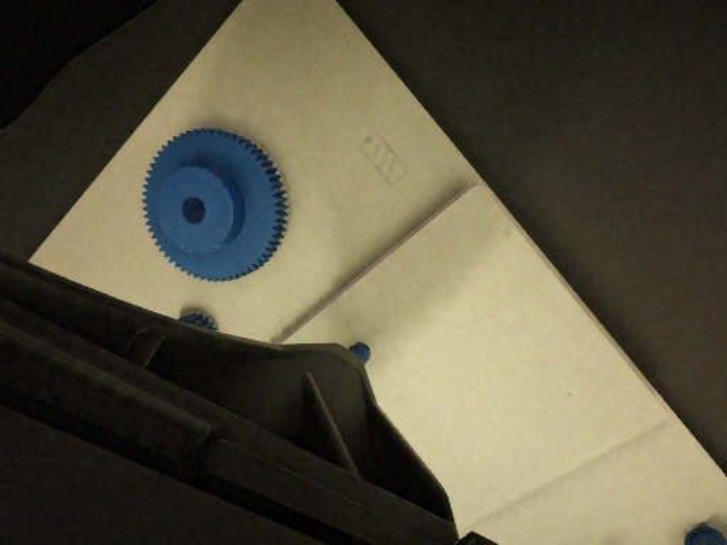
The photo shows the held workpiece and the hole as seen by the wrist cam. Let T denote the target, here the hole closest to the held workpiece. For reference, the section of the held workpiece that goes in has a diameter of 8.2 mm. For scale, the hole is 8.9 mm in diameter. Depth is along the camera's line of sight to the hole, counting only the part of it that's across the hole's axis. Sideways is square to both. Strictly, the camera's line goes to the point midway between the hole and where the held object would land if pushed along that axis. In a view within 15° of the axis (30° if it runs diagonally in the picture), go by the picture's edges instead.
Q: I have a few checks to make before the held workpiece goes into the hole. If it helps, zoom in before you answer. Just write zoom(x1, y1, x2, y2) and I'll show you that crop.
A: zoom(280, 270, 430, 420)
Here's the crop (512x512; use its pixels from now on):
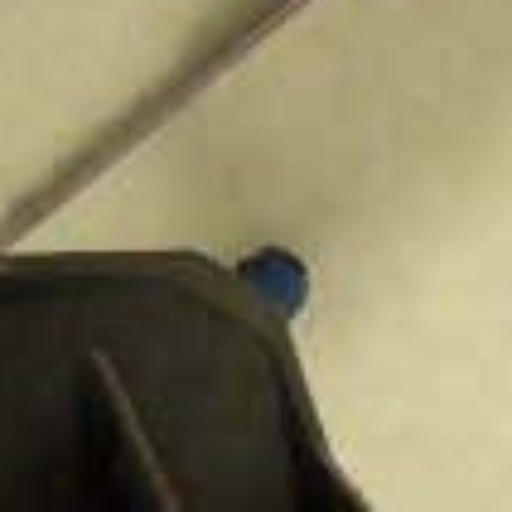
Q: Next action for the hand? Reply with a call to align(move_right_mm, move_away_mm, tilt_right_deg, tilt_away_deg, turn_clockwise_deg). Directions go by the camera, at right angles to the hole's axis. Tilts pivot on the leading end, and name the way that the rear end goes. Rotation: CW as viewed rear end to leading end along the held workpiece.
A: align(0.0, 0.4, 0, -4, 0)
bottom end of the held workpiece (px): (268, 286)
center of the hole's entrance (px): (270, 283)
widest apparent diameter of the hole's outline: 78 px
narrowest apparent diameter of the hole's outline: 70 px
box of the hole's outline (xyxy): [232, 247, 308, 320]
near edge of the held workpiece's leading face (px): (285, 258)
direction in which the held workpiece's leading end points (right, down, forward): [0.25, -0.26, 0.93]
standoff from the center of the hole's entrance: 1.7 mm
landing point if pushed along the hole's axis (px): (271, 281)
